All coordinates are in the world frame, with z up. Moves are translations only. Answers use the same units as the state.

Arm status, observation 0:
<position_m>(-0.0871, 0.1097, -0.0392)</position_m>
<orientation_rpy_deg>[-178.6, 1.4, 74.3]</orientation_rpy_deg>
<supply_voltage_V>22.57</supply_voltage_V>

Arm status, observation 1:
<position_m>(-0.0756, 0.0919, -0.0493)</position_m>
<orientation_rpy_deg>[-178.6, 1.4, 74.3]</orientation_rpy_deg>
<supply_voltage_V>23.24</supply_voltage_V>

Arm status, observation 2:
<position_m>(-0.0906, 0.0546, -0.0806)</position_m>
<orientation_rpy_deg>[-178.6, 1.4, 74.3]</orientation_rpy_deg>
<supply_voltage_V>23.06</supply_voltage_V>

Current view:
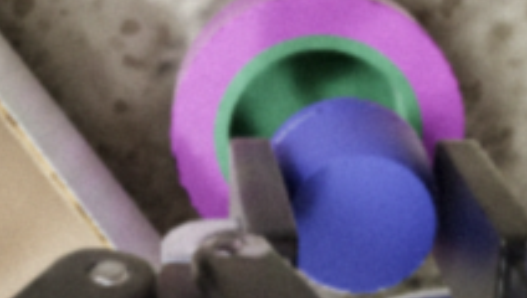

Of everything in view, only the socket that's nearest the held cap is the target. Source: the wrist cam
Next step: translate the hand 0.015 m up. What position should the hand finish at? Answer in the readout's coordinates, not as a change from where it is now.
(-0.0906, 0.0546, -0.0656)
